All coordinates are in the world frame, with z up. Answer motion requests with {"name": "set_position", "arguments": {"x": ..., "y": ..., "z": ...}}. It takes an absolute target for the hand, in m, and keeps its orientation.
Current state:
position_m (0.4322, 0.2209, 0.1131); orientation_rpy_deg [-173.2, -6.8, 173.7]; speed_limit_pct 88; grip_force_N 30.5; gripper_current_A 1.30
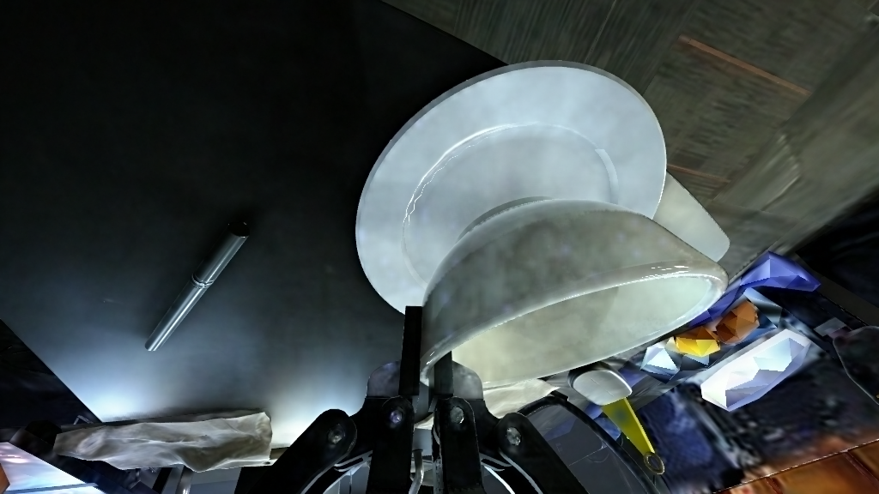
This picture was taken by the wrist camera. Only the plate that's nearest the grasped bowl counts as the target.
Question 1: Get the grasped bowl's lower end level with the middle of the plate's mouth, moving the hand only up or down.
{"name": "set_position", "arguments": {"x": 0.4322, "y": 0.2209, "z": 0.1030}}
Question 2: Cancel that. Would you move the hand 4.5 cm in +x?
{"name": "set_position", "arguments": {"x": 0.4772, "y": 0.2209, "z": 0.1131}}
